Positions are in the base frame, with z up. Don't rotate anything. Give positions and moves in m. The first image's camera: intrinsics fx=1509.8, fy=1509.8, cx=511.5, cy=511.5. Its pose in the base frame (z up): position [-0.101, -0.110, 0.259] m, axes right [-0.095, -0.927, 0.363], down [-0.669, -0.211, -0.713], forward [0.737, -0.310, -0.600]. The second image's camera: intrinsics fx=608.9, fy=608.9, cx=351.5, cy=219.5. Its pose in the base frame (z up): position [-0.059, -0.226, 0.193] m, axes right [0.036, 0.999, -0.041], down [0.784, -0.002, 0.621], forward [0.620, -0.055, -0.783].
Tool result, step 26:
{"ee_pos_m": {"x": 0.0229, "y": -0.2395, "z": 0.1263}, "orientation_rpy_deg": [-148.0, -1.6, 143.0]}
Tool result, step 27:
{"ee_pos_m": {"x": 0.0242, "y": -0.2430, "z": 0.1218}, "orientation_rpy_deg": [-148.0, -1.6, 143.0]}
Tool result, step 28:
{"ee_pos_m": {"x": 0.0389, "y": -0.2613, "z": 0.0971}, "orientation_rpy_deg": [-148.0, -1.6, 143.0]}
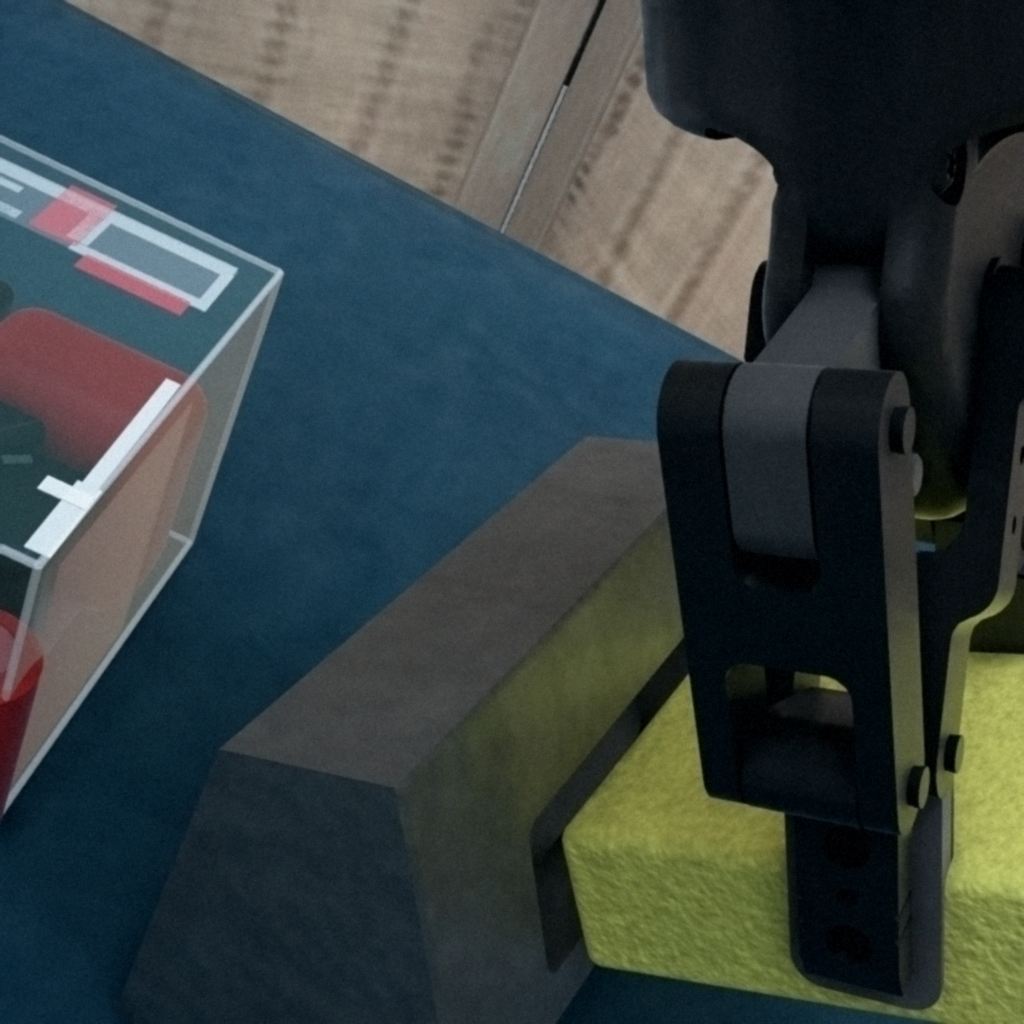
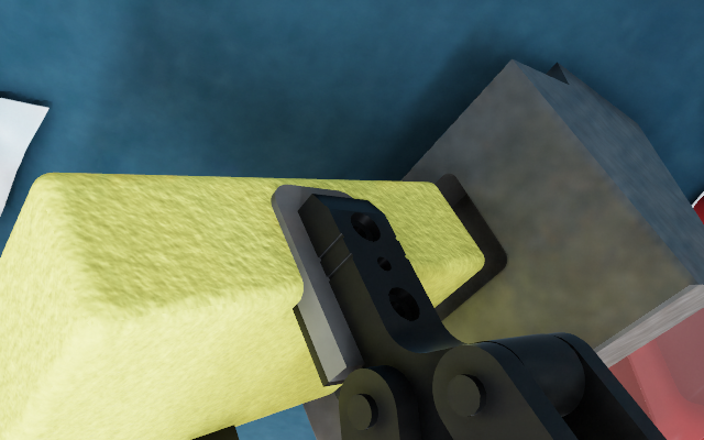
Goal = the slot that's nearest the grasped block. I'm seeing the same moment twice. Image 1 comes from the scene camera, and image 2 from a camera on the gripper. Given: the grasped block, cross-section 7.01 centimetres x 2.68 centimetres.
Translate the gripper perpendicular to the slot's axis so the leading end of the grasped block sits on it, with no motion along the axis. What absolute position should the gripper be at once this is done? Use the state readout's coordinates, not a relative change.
{"x": 0.0387, "y": -0.2607, "z": 0.0977}

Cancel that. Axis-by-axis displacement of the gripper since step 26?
{"x": 0.0160, "y": -0.0218, "z": -0.0292}
